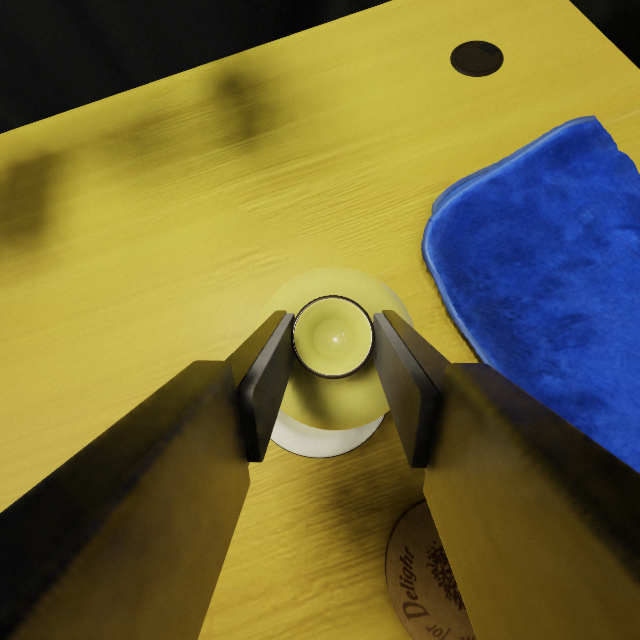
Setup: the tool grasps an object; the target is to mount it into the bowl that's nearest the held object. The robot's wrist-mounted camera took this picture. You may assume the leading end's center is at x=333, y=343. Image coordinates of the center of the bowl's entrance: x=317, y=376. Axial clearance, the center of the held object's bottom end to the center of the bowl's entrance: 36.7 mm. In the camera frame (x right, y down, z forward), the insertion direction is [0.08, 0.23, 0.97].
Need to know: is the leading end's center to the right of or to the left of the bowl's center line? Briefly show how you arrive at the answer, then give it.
Leading end at x=333, y=343, bowl at x=317, y=376
Gap along the axis ≈ 36.7 mm
Pushed straight in, it lands at x=334, y=351
Its miss has a component of 16.5 px to the right
Scale that way ≈ 1.62 px/mm
Offset = 16.5 / 1.62 = 10.2 mm
Answer: Right

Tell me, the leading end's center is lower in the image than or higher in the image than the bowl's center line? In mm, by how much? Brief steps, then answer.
Leading end at x=333, y=343, bowl at x=317, y=376
Gap along the axis ≈ 36.7 mm
Pushed straight in, it lands at x=334, y=351
Its miss has a component of 24.9 px toward the top of the picture
Scale that way ≈ 1.64 px/mm
Offset = 24.9 / 1.64 = 15.2 mm
Answer: 15.2 mm higher

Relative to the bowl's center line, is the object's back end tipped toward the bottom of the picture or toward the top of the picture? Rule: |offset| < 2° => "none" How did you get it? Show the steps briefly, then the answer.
Leading end at x=333, y=343
30 mm back along its center line: x=332, y=336
If it were straight, that would be at x=331, y=331
The difference has a component of 4.6 px toward the bottom of the picture
At about 2.9 px/mm, that's 4.6 / 2.9 = 1.6 mm
Its back end leans asin(1.6 / 30) = 3° that way, so its leading end points toward the top of the picture
Answer: Down

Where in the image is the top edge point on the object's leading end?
x=332, y=267

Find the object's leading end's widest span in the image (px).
162

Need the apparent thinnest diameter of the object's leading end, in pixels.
161

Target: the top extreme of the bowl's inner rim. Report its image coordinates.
x=318, y=308

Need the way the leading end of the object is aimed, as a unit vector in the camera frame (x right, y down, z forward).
[0.06, 0.18, 0.98]
